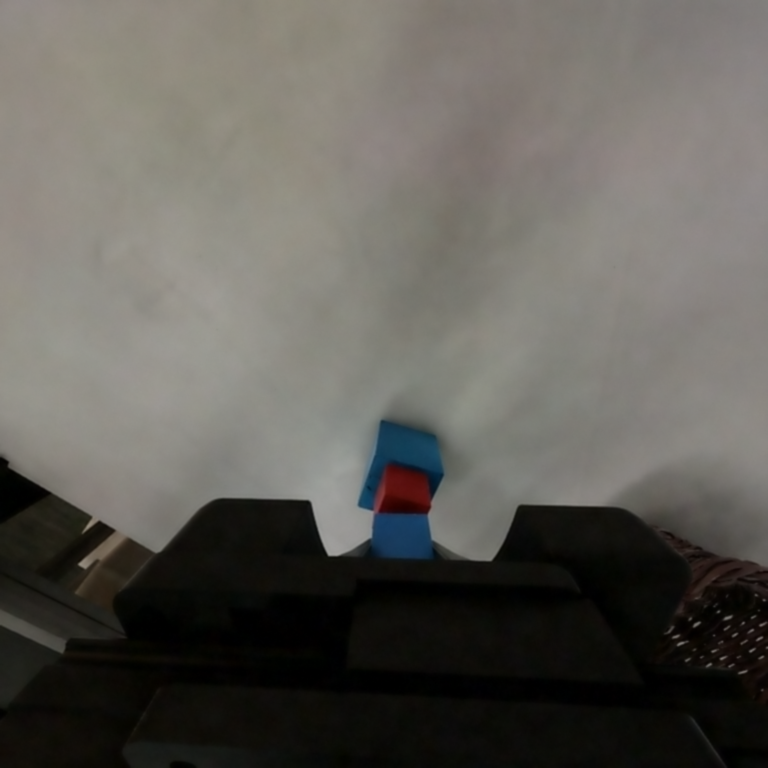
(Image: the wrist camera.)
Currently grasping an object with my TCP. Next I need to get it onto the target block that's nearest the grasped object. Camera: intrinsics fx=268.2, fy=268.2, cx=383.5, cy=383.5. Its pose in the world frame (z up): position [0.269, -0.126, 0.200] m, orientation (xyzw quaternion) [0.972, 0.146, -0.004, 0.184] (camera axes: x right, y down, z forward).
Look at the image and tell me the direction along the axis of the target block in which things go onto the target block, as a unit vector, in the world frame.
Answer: [0.00, 0.00, -1.00]

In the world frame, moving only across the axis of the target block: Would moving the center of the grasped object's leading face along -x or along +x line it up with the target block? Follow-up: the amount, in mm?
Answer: 0 mm

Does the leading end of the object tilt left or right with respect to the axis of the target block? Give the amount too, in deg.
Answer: left, 1°

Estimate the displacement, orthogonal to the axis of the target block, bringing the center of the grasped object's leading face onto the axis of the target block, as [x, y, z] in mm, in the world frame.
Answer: [-0.1, 0.2, 0.0]

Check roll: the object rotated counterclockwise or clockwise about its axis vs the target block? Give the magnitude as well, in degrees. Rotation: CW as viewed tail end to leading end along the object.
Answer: counterclockwise, 18°

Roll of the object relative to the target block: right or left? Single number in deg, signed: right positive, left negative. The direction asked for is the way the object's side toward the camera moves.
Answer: -18

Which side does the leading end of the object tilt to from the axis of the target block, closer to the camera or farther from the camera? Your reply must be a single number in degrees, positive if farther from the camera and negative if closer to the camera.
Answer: +6

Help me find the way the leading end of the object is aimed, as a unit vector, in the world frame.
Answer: [0.02, -0.11, -0.99]
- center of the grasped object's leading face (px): (400, 535)
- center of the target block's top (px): (400, 518)
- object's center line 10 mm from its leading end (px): (400, 550)
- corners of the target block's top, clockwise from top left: (384, 493), (432, 506), (415, 542), (371, 529)
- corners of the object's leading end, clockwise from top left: (373, 512), (427, 513), (426, 556), (375, 555)
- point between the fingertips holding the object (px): (398, 546)
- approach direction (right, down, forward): [0.06, -0.36, 0.93]
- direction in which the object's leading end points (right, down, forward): [0.05, -0.25, 0.97]
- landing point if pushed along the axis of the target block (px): (400, 519)
